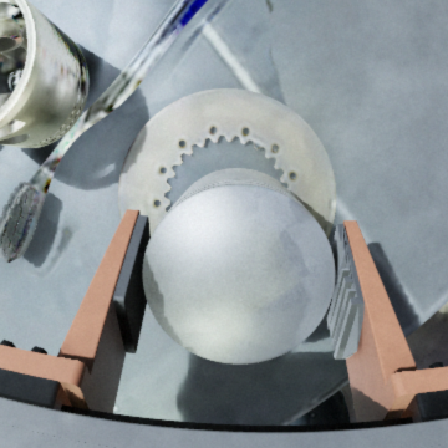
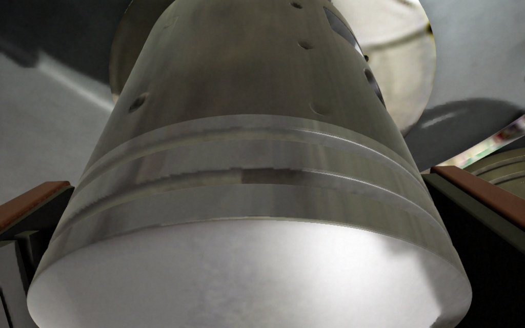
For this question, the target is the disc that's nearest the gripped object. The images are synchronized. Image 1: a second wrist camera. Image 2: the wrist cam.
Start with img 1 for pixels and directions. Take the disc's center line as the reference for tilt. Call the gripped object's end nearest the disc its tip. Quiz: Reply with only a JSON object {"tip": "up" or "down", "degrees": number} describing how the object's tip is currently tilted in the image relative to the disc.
{"tip": "up", "degrees": 5}
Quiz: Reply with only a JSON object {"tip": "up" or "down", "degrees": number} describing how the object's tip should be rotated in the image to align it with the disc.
{"tip": "down", "degrees": 5}
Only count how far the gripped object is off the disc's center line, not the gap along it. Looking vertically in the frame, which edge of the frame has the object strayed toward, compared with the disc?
The bottom edge
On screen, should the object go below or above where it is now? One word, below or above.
above
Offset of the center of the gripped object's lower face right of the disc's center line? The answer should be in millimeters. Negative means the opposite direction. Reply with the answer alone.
4.5
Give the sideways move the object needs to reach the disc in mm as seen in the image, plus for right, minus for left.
-4.5 mm
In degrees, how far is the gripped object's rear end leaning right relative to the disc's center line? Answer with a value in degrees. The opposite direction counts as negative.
0
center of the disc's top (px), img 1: (227, 198)
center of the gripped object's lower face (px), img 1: (237, 235)
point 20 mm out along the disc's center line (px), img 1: (226, 201)
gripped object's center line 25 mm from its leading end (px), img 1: (238, 250)
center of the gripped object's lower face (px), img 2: (253, 91)
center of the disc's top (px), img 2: (272, 111)
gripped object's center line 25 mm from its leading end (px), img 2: (253, 157)
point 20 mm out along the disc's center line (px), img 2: (274, 160)
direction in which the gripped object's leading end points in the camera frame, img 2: [-0.02, -0.72, 0.69]
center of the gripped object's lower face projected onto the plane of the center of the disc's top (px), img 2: (253, 72)
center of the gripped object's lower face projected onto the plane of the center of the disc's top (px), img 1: (237, 232)
